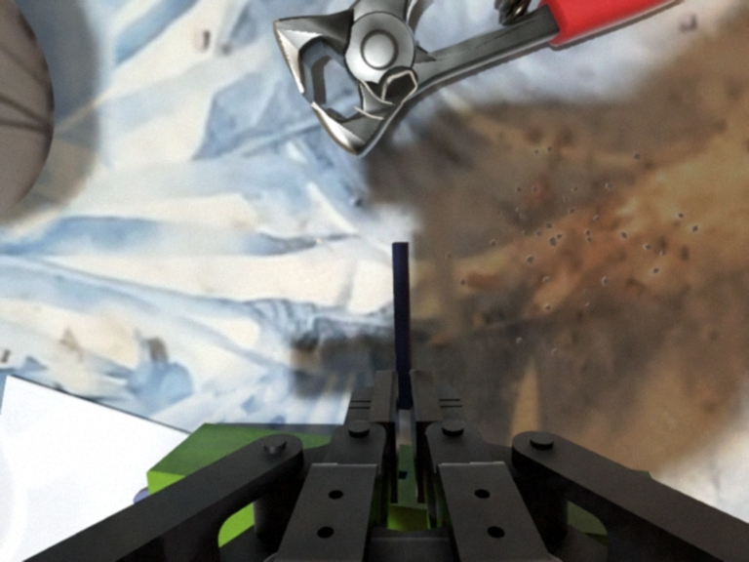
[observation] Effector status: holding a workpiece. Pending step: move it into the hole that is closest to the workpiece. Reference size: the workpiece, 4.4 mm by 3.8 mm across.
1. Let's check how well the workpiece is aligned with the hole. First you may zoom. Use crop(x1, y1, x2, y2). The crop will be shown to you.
crop(280, 280, 520, 520)
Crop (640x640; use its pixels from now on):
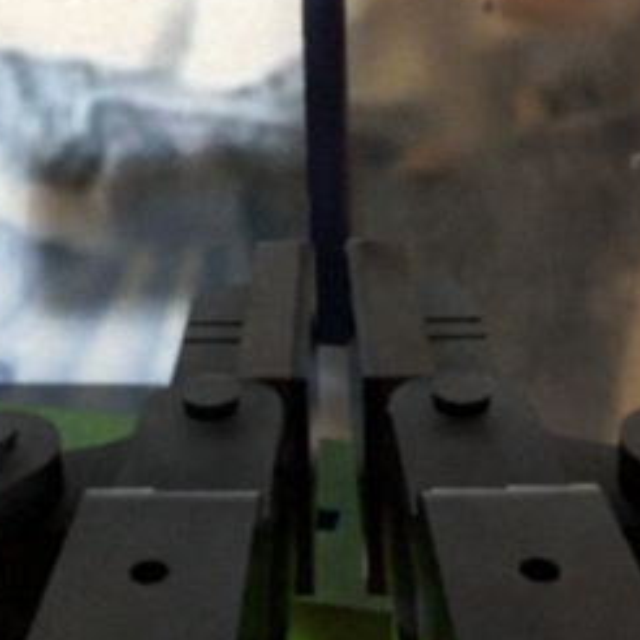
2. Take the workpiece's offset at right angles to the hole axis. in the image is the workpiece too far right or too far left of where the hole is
too far right
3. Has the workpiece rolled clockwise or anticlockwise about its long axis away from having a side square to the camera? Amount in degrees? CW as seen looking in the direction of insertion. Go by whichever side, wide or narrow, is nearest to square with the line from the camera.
Unclear from this view: somewhere between 24.0 degrees clockwise and 5.0 degrees anticlockwise. A closer look or another angle would help.
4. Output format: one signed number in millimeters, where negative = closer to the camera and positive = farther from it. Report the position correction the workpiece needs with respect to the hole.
3
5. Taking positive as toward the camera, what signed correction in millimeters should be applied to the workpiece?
-3 mm
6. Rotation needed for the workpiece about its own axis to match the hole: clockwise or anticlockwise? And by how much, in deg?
Unclear from this view: probably between 26.0 degrees clockwise and 3.0 degrees anticlockwise. I'd look again from closer, or from another side.
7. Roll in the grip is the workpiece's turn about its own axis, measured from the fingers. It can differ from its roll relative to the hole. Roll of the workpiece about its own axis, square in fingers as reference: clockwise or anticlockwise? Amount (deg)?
Unclear from this view: somewhere between 30.0 degrees clockwise and 1.0 degrees clockwise. I'd look again from closer, or from another side.
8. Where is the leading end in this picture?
[332, 340]
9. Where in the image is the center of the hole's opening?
[317, 519]
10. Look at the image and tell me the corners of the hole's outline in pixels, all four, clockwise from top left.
[301, 506], [341, 510], [334, 532], [293, 527]
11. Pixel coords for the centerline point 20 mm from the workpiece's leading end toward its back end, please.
[327, 178]
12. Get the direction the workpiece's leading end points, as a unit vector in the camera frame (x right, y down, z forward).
[0.04, 0.98, 0.20]
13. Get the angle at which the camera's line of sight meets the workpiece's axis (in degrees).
63.9 degrees
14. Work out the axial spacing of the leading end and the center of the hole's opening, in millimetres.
25 mm
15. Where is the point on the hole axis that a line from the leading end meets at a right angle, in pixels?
[314, 330]
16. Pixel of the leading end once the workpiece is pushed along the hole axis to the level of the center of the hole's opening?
[335, 532]
